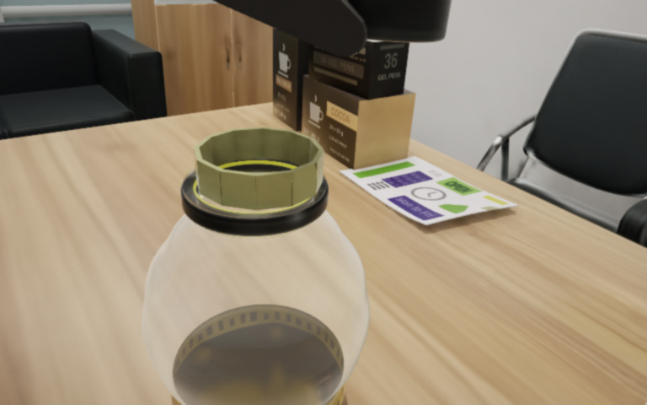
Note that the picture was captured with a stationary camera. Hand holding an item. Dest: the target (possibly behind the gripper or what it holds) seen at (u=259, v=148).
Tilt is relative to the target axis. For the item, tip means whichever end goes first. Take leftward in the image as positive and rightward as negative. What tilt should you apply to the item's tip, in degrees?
-4°

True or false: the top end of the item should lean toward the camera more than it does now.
True

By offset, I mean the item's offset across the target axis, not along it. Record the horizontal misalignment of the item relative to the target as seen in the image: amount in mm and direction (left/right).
22.6 mm right

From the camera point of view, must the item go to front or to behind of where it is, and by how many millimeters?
To behind, 9.4 mm

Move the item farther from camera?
Yes

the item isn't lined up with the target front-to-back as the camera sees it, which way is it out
forward, toward the camera
